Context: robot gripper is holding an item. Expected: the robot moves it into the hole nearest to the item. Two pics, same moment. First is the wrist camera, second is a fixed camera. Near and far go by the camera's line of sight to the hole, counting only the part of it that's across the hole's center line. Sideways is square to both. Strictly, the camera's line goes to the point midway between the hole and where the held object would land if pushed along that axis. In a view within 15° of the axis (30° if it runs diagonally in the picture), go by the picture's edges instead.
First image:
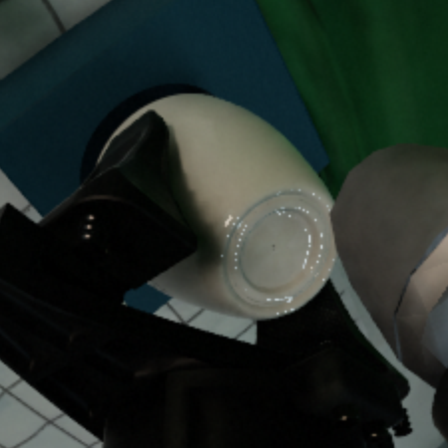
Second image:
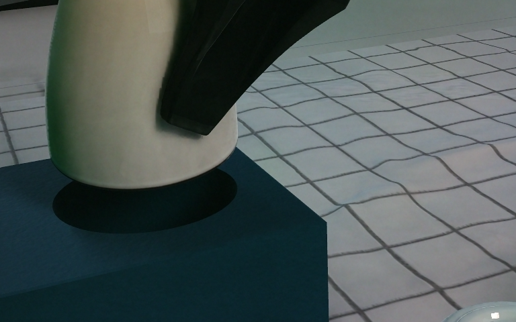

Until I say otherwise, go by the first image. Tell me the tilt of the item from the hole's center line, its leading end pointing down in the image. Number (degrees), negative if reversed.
4
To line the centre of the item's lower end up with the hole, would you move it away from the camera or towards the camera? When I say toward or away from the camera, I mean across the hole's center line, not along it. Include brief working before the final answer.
The first image: leading end at (183, 186), hole at (164, 168)
The second image: leading end at (144, 141), hole at (145, 193)
Let g be the gap along the axis, d the offset away from the first image's camera, and s the offset downward in the first image
s ≈ 0.4 mm
In the first image it looks 10.7 mm out along the axis: 0.56 g + 0.83 d = 10.7
In the second image it looks 21.0 mm out along the axis: 0.92 g + 0.36 d + 0.16 s = 21.0
Solving: g = 24.1 mm, d = -3.3 mm
Answer: away
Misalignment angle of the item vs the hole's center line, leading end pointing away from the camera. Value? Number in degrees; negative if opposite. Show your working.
If it were straight, the item would be seen about 37° from end-on
It's seen about 26° from end-on
Its back end leans 37 - 26 = 11° towards the camera, so its leading end points away from the camera
Answer: 11
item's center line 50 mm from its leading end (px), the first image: (241, 225)
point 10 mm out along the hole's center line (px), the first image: (174, 177)
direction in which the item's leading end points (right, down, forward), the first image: [-0.44, -0.09, 0.89]
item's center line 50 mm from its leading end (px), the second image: (135, 27)
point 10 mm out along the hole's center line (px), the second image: (143, 171)
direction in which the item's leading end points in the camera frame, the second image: [0.00, 0.84, 0.54]
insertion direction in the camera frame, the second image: [0.05, 0.93, 0.36]
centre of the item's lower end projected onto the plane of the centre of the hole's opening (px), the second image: (149, 195)
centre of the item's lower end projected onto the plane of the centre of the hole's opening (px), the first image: (159, 164)
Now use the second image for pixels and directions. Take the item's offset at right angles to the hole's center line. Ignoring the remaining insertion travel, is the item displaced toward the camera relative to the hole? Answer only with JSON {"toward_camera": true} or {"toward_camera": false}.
{"toward_camera": true}
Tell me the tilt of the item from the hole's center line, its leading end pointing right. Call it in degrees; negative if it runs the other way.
-1
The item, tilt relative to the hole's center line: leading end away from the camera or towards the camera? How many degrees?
away, 11°
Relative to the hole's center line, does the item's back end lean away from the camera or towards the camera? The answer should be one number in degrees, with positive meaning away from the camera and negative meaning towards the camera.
-11
